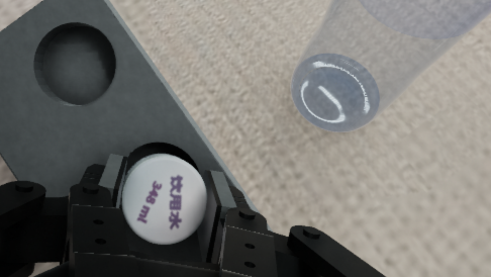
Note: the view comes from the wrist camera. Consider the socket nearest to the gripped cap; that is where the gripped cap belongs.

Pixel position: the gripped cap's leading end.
(161, 194)
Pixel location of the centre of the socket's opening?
(158, 185)
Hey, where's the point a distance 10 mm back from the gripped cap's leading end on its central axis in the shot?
(162, 196)
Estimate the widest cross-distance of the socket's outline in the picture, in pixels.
87
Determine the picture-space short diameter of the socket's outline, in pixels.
85
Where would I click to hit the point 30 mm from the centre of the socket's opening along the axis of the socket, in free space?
(149, 202)
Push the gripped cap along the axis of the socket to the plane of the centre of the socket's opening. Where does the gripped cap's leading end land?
(162, 190)
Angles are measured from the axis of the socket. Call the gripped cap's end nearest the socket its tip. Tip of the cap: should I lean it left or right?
Right.
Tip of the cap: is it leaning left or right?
Left.
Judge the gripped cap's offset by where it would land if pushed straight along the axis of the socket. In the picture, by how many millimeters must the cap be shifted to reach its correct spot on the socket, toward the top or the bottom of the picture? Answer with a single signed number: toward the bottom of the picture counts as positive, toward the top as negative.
-2.1 mm
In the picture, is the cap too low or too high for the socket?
It's too low in the picture.
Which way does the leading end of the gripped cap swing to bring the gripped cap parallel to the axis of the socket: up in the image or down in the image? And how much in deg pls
8.0 deg up
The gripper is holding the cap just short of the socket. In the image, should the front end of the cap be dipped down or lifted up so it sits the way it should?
up
